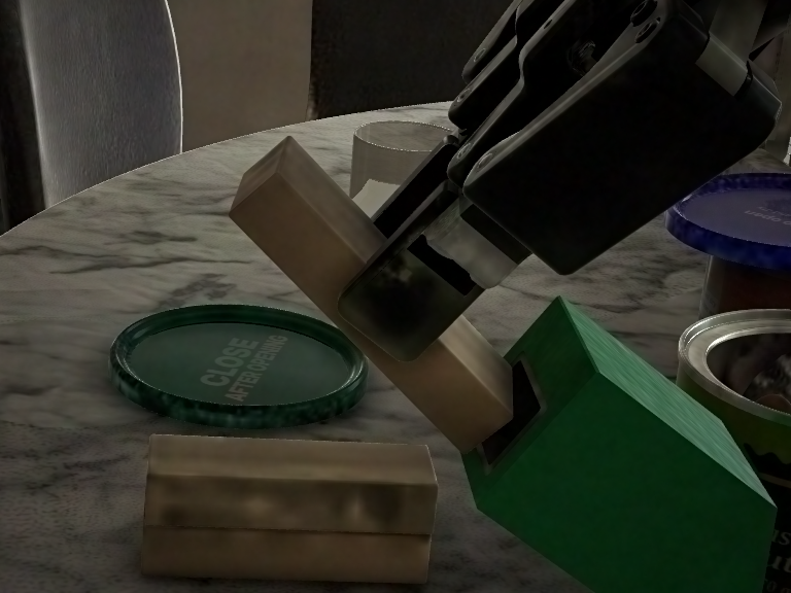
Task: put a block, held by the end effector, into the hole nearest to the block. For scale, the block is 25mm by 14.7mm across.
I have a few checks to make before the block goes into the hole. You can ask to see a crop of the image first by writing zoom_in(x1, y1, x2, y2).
zoom_in(160, 103, 650, 593)
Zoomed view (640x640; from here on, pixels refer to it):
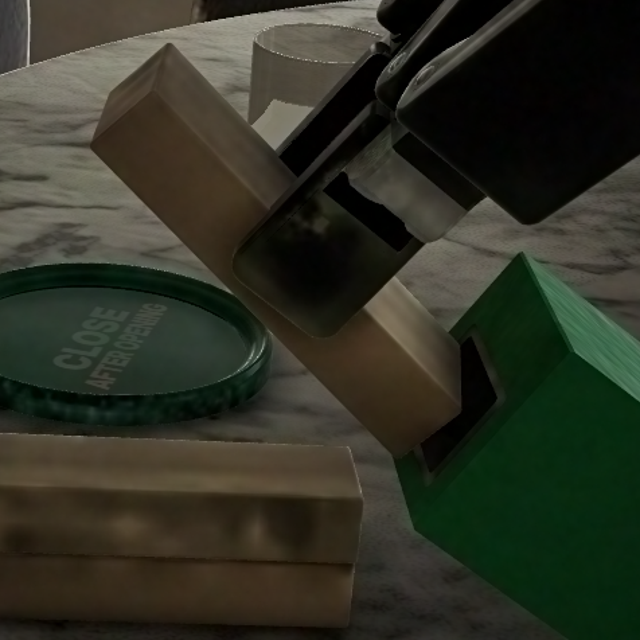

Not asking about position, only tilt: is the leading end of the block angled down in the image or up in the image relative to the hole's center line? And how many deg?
down, 9°

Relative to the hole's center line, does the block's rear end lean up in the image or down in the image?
up

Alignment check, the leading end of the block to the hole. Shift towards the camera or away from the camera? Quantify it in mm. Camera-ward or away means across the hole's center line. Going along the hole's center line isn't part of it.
towards, 2.8 mm

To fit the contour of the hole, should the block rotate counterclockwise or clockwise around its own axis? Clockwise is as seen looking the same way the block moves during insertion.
counterclockwise

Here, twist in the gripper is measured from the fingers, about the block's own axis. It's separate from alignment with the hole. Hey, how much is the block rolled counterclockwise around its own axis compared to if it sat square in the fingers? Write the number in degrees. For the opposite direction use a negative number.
-1

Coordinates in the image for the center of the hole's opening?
[451, 402]

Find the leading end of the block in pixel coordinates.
[430, 402]

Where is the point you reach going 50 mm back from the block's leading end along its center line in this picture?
[234, 200]

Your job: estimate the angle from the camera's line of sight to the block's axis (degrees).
69°

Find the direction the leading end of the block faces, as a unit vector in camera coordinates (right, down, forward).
[0.67, 0.69, 0.28]

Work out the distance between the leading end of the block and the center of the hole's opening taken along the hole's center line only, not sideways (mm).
1.9 mm

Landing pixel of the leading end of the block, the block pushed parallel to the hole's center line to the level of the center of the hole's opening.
[438, 408]
